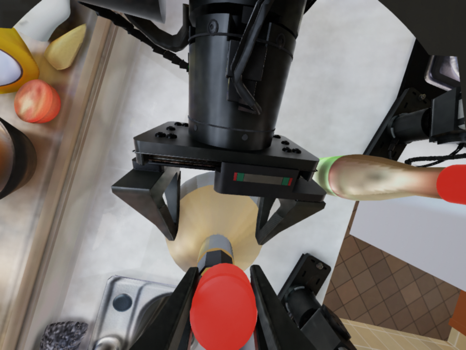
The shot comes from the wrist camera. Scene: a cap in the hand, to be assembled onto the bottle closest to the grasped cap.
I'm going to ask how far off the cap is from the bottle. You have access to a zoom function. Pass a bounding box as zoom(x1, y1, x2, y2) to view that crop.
zoom(160, 230, 280, 350)
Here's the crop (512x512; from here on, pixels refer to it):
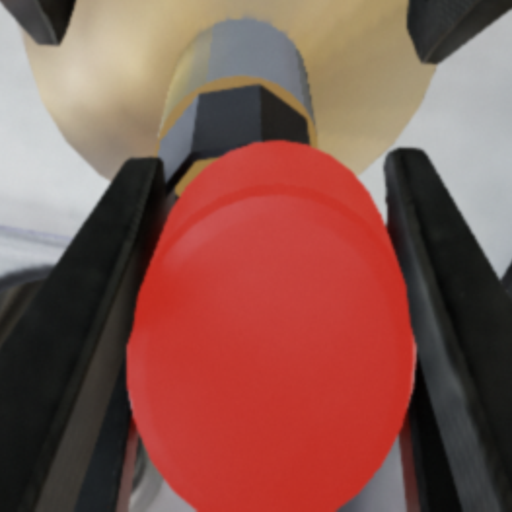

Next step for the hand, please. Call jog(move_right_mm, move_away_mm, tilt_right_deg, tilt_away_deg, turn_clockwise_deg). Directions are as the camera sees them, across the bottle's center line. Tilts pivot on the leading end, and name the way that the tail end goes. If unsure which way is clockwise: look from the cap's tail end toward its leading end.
jog(-5.4, -0.4, 3, 16, 0)

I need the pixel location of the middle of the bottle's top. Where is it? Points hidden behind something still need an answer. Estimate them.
(235, 228)

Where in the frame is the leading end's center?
(274, 265)

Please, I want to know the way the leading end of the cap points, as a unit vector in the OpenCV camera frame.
[-0.04, 0.24, 0.97]

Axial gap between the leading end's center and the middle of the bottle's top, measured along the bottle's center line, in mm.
7 mm
